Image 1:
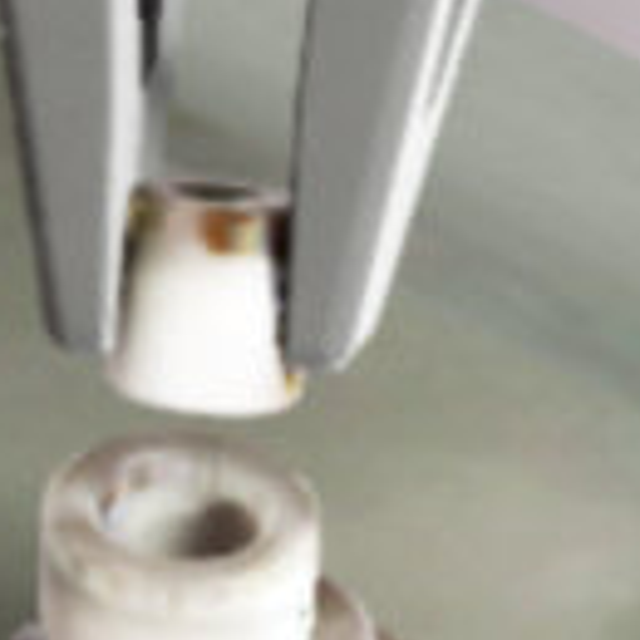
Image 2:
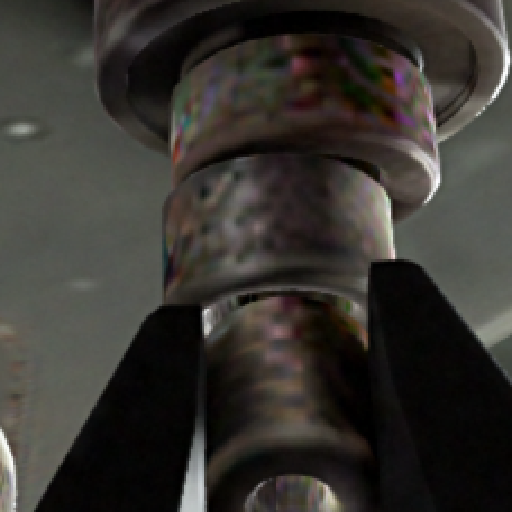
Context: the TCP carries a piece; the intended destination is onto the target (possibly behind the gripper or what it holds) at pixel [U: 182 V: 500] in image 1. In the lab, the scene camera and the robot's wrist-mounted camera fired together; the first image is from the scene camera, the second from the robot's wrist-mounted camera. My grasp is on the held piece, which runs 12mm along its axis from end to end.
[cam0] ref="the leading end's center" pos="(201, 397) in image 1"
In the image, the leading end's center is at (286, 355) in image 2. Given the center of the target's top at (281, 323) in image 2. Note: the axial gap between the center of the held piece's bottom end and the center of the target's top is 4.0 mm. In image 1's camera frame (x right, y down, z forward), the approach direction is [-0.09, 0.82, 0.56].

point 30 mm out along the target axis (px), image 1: (205, 69)
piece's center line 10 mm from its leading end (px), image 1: (218, 228)
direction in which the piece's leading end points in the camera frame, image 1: [-0.11, 0.98, 0.16]
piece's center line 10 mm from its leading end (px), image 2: (293, 479)
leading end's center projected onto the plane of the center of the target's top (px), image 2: (283, 295)
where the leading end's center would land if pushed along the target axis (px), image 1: (198, 454)
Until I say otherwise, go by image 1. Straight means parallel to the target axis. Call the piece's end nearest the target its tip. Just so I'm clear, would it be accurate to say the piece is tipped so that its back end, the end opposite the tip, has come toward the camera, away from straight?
No
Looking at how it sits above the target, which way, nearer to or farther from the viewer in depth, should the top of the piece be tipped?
Toward the viewer
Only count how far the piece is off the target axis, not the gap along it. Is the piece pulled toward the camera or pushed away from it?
pushed
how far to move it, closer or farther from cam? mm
closer, 4.7 mm
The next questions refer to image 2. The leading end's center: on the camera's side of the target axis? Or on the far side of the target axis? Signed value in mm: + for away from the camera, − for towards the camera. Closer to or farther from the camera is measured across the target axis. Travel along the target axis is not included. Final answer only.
-4.7
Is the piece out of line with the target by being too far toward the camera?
Yes
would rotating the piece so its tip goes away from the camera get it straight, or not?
no
